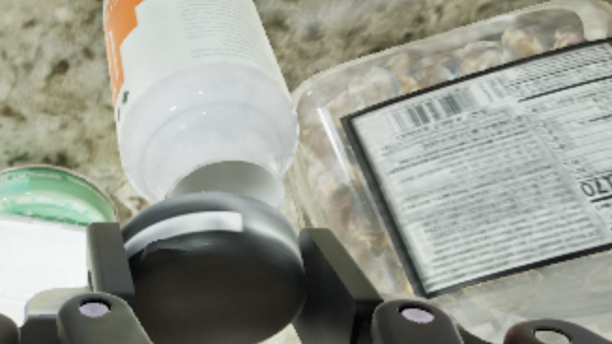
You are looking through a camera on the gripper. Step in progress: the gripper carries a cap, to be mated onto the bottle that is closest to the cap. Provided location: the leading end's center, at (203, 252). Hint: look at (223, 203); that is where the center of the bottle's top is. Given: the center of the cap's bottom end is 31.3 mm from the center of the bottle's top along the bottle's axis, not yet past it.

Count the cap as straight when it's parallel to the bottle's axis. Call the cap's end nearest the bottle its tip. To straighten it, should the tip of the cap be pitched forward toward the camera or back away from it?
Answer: The tip should be pitched back away from the camera.
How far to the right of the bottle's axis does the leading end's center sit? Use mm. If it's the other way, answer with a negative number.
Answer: -7.2
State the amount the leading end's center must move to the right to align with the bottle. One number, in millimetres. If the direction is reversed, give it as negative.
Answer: +7.2
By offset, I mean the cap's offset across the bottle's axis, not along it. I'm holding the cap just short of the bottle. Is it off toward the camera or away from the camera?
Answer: It's off toward the camera.
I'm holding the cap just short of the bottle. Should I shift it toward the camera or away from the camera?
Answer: I should shift it away from the camera.
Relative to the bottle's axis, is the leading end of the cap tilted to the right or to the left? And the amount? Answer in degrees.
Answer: Right, 4.7°
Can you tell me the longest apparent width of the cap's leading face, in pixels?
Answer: 186 px
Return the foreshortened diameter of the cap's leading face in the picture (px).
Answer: 114 px
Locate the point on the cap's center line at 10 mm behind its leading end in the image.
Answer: (206, 289)
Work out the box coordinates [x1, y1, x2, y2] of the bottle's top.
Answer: [162, 156, 284, 245]
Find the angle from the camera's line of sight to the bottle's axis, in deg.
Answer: 45.0°
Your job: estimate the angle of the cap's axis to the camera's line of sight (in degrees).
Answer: 51.8°
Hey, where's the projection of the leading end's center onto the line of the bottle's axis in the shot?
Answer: (246, 295)
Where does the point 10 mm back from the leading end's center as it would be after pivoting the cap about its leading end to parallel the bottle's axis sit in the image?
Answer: (210, 287)
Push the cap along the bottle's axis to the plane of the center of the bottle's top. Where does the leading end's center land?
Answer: (183, 159)
